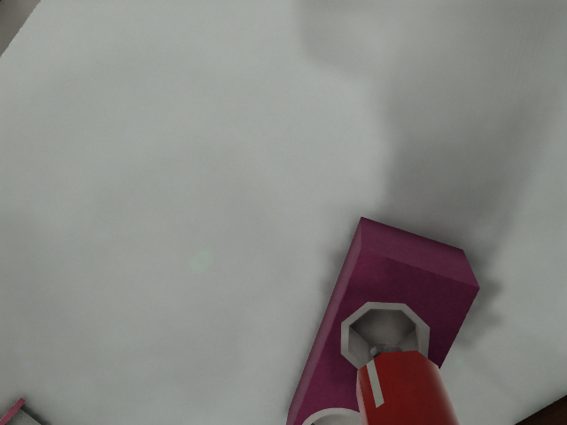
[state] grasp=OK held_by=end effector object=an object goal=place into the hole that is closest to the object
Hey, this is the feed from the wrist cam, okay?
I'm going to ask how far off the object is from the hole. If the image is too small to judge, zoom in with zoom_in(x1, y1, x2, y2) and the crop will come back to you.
zoom_in(270, 215, 480, 425)
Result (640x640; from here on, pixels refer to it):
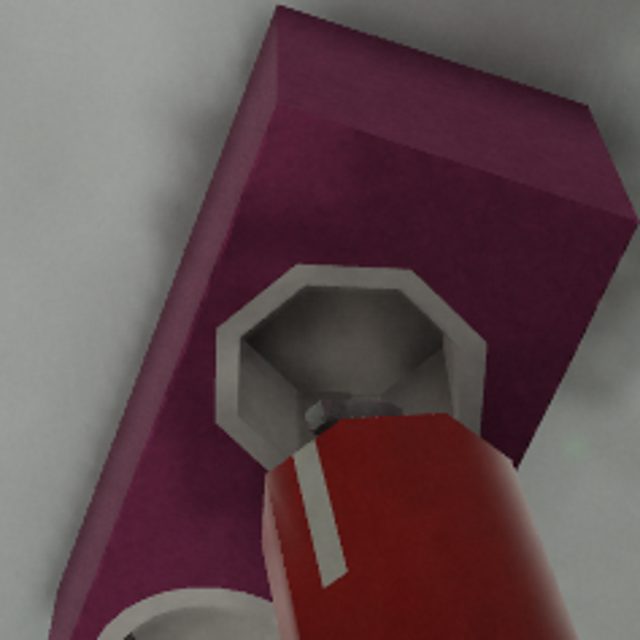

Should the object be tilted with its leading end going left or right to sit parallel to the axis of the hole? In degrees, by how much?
8.7° right

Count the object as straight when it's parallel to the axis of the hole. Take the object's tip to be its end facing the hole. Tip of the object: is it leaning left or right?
Left.

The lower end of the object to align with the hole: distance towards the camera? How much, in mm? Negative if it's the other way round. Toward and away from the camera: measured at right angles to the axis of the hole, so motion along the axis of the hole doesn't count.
-5.4

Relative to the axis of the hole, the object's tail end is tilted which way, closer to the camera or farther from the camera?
Farther

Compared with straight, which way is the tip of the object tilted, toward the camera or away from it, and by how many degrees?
Toward the camera, 13.6°
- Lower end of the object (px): (361, 419)
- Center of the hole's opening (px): (348, 383)
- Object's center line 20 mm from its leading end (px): (392, 529)
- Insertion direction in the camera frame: [0.14, -0.33, 0.93]
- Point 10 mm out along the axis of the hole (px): (350, 419)
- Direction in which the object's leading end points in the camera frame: [-0.05, -0.53, 0.85]
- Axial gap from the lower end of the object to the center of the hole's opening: 18.1 mm
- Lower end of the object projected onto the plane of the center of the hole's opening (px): (355, 353)
